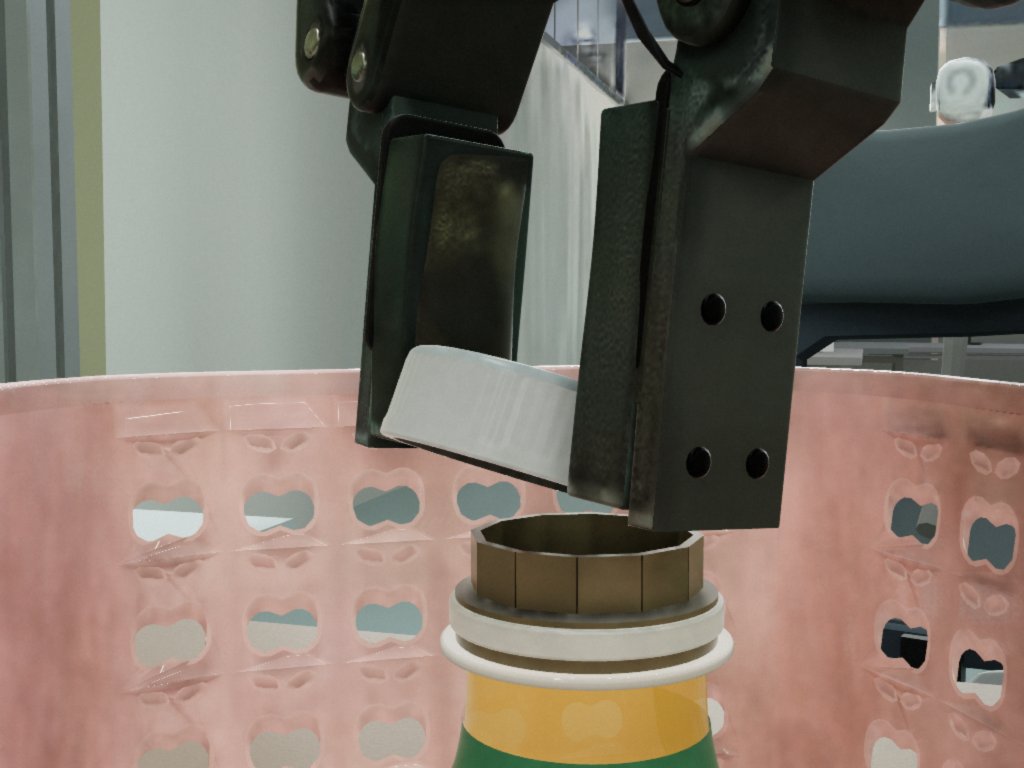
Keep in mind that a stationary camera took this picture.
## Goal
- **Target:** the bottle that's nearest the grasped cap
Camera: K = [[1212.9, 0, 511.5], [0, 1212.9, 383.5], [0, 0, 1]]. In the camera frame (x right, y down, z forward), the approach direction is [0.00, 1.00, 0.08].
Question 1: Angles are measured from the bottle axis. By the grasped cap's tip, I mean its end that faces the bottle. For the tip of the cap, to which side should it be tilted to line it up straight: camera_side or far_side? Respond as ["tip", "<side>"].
["tip", "far_side"]
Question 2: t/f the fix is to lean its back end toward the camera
true
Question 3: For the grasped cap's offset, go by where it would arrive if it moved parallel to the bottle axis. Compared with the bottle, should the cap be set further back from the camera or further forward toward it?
Further back
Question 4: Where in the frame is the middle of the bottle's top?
(585, 532)
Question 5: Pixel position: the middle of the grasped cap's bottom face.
(515, 474)
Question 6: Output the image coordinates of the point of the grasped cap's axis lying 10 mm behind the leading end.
(536, 404)
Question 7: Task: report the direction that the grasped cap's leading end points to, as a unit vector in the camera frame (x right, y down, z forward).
[-0.29, 0.95, -0.10]
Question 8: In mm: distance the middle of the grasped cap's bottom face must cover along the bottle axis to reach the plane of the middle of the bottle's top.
9.4 mm
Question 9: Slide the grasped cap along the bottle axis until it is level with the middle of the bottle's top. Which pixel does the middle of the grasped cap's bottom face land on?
(515, 542)
